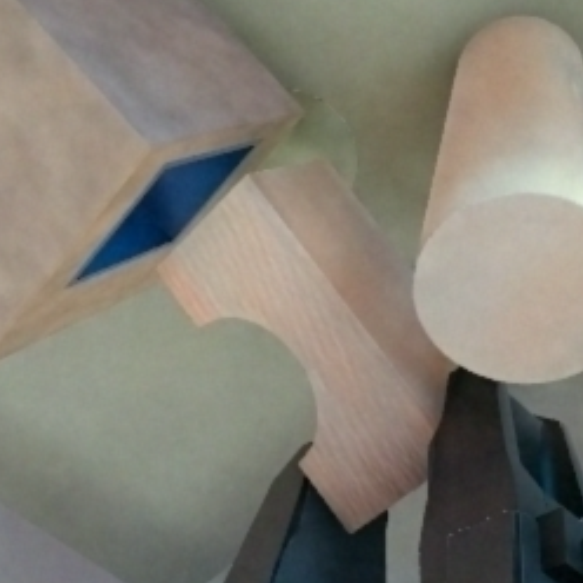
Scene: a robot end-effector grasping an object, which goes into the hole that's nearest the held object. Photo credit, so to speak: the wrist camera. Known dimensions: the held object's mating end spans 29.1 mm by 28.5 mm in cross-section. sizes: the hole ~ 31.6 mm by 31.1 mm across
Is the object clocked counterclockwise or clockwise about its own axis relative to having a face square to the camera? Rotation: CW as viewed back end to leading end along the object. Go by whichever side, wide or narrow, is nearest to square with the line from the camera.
counterclockwise
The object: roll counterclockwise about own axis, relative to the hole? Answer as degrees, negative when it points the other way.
+1.0
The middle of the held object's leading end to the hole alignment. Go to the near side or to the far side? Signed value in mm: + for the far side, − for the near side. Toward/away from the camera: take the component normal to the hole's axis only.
+2.5
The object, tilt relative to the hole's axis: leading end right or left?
right
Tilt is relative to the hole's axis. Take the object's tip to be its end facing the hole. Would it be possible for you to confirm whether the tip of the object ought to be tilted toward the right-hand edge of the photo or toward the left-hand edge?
It ought to be tilted toward the left-hand edge.
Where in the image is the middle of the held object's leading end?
(243, 210)
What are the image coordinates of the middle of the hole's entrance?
(169, 209)
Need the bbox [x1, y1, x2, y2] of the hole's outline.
[75, 144, 255, 280]
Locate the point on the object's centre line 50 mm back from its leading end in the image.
(399, 414)
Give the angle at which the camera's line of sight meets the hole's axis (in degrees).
74.7°
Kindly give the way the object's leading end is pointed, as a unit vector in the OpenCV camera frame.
[-0.62, -0.78, 0.10]
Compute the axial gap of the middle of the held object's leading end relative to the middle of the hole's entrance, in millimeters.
10.3 mm
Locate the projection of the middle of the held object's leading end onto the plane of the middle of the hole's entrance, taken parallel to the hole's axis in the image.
(208, 172)
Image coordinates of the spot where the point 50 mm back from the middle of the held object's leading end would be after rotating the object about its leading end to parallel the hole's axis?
(415, 399)
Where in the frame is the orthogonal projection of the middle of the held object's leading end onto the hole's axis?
(204, 247)
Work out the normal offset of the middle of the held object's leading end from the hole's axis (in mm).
10.8 mm
